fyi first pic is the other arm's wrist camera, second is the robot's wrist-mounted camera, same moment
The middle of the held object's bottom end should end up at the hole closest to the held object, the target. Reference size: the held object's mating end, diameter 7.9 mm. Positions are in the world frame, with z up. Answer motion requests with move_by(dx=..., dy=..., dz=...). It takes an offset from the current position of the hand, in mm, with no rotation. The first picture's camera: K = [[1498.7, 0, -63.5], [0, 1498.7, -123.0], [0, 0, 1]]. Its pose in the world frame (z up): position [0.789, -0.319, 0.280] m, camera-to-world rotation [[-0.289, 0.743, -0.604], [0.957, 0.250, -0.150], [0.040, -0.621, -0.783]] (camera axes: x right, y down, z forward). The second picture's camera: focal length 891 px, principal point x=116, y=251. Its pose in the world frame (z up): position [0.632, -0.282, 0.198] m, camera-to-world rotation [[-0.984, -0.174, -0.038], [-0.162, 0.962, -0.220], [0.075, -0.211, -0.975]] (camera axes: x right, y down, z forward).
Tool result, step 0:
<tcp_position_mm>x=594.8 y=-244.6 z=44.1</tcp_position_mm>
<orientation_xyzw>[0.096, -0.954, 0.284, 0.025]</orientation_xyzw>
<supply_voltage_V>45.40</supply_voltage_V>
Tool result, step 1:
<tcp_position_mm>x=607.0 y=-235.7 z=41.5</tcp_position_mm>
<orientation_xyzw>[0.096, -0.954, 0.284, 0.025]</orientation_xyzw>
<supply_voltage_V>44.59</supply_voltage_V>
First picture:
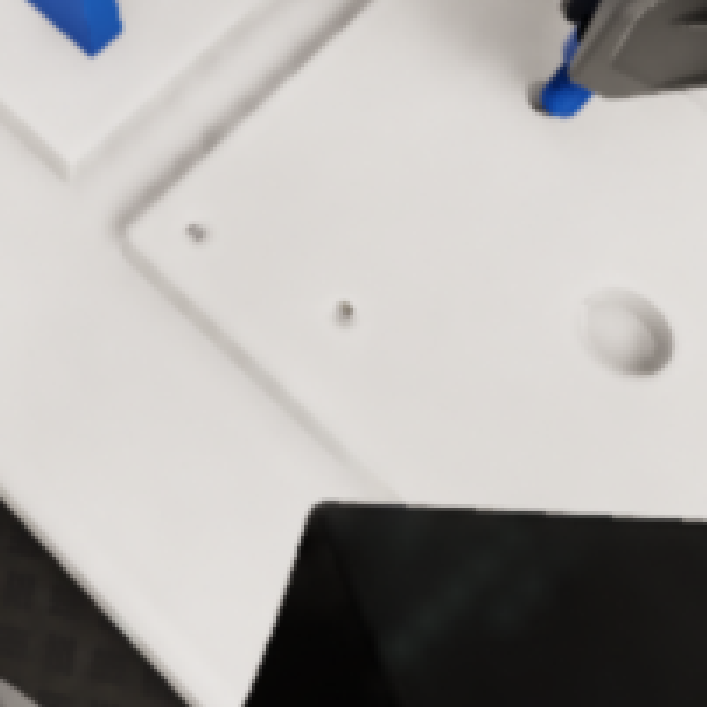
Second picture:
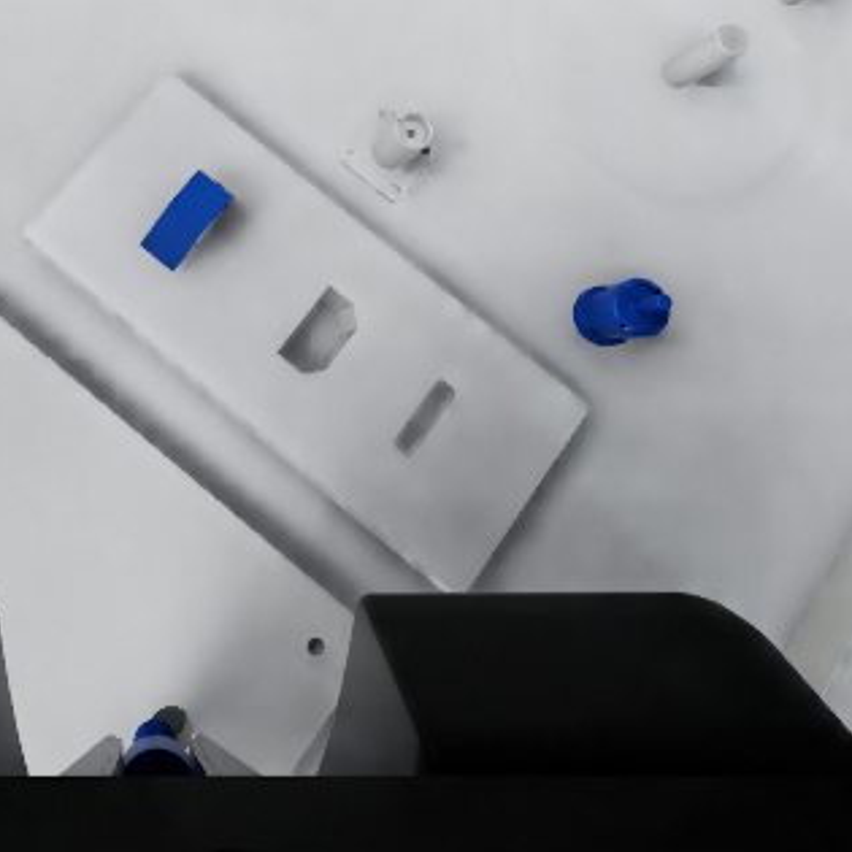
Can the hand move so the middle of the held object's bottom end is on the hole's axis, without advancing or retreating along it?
move_by(dx=-3.7, dy=-0.9, dz=0.0)
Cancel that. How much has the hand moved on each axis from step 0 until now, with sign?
x=12.2 y=8.9 z=-2.6
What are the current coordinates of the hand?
x=607.0 y=-235.7 z=41.5
